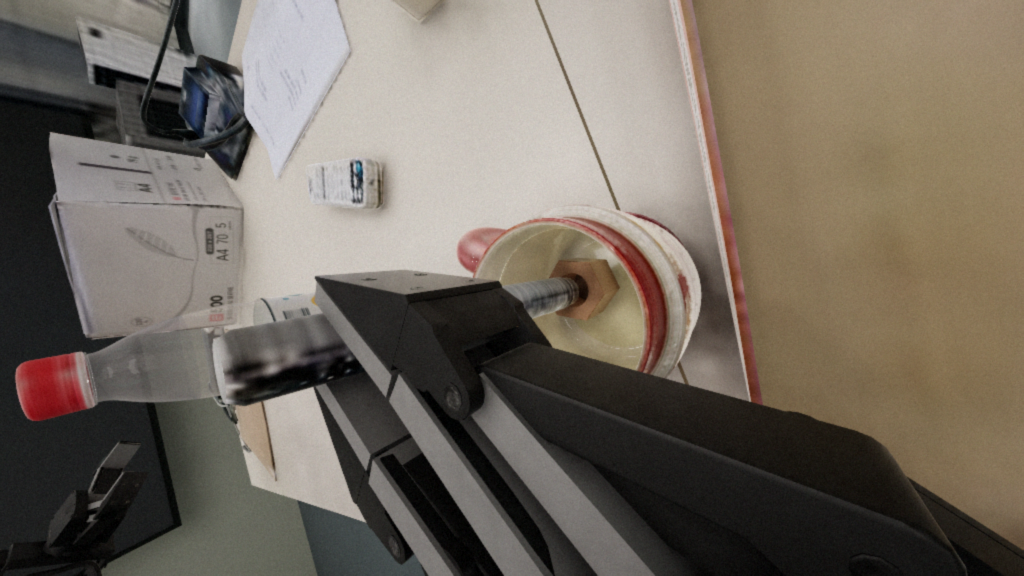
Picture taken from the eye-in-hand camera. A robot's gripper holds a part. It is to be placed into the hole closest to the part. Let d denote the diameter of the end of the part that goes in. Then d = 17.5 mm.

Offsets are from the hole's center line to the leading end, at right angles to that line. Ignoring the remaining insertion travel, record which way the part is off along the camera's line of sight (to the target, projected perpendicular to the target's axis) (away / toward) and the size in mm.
Away, 2 mm
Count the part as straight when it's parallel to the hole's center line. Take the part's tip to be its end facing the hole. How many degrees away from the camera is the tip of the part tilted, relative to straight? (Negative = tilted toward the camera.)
-2°
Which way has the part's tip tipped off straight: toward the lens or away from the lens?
Toward the lens, by 2°.
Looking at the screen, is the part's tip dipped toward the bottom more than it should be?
Yes
